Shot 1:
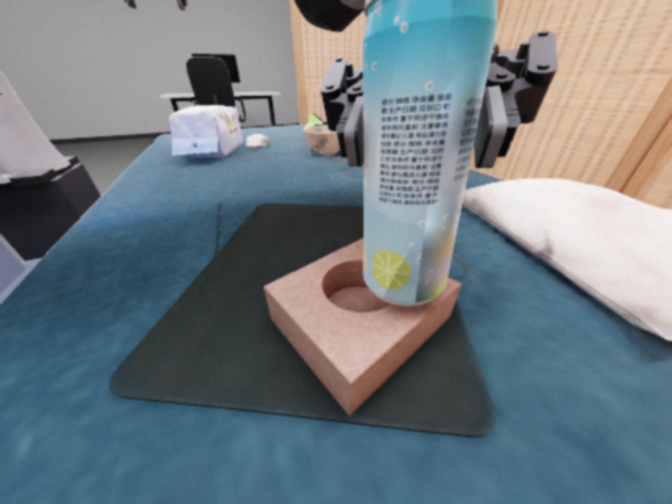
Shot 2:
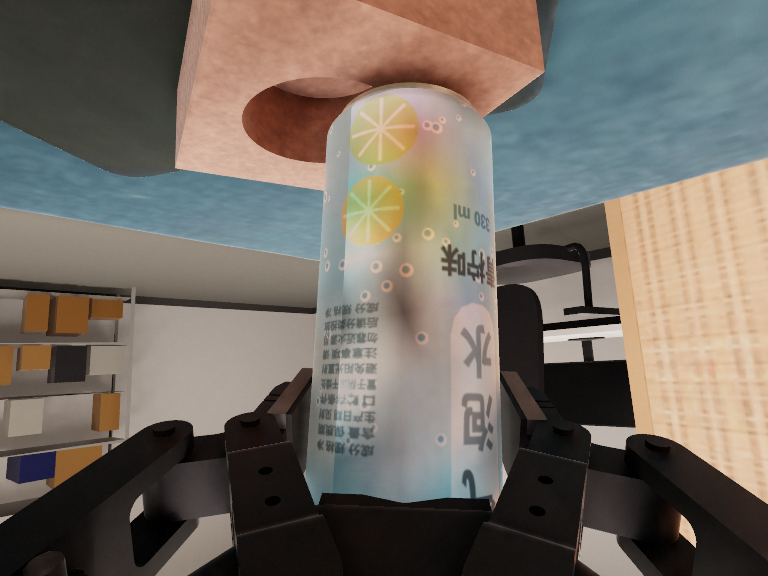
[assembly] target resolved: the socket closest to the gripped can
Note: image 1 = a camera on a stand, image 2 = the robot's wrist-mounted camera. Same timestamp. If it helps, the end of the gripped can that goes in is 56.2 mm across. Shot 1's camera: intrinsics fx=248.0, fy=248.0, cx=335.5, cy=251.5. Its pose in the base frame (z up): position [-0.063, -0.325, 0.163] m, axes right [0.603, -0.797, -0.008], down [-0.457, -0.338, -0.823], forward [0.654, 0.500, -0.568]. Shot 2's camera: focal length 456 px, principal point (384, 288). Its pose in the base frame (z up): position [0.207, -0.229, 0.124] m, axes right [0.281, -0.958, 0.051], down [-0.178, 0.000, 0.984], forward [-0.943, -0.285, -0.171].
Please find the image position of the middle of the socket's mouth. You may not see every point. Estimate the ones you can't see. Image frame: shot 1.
(360, 283)

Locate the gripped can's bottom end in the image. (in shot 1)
(402, 283)

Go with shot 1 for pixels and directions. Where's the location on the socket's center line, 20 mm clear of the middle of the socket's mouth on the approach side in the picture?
(361, 261)

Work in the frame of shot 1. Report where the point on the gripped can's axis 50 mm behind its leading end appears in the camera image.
(408, 218)

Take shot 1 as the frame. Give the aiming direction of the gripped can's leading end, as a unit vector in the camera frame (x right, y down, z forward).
[0.06, 0.87, 0.49]

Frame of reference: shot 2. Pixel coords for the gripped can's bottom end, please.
(408, 127)

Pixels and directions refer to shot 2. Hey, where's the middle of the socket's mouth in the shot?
(324, 127)

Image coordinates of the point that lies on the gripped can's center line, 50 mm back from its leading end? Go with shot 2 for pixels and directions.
(405, 266)

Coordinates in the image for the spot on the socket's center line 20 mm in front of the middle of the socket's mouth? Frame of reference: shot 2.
(326, 180)

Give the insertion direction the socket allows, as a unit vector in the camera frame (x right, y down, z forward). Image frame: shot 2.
[-0.05, -0.98, 0.17]

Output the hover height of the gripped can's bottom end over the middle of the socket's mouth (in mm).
4.4 mm

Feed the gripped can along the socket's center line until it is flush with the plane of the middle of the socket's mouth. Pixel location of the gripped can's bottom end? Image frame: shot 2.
(407, 116)

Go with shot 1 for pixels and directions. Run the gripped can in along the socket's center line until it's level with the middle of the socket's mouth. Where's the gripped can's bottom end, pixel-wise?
(401, 288)

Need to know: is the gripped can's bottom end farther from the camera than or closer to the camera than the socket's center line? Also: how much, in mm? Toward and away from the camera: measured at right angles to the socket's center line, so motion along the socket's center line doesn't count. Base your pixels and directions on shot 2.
Closer, 5.3 mm

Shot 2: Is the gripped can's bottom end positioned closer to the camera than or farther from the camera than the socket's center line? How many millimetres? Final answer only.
Closer, 5.3 mm

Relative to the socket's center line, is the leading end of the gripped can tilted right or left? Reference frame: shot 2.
Right

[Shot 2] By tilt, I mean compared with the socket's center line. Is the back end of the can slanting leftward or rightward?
It slants leftward.

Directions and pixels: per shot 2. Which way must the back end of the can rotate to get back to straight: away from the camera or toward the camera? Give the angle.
Away from the camera, 3.6°
